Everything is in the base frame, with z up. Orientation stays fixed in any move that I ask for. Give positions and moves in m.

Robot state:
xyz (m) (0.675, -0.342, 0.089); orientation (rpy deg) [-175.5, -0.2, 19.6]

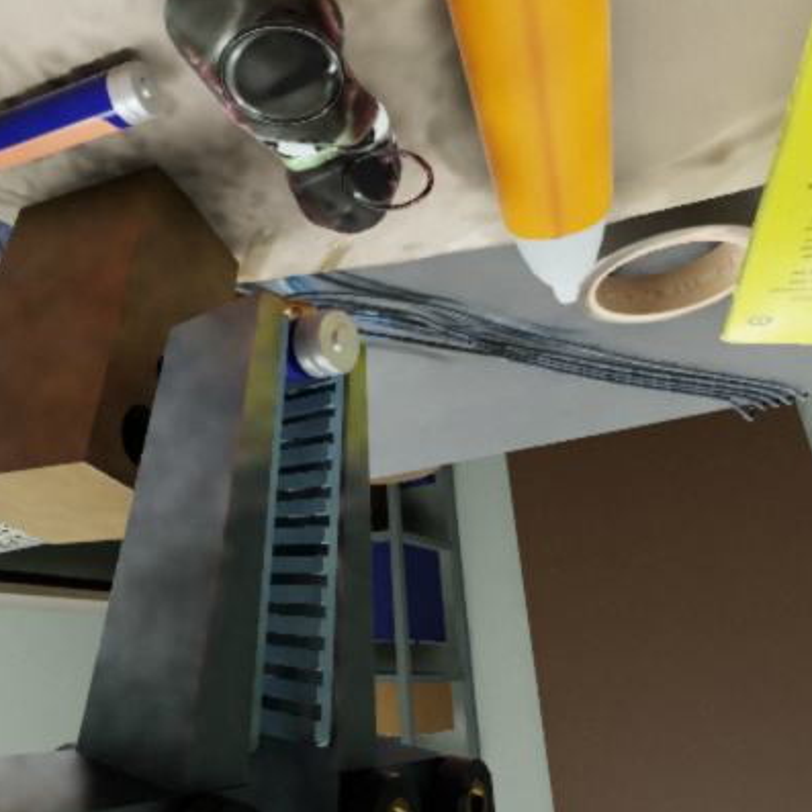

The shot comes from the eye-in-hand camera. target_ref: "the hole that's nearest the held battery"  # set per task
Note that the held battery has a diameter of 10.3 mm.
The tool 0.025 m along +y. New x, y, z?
(0.675, -0.317, 0.089)
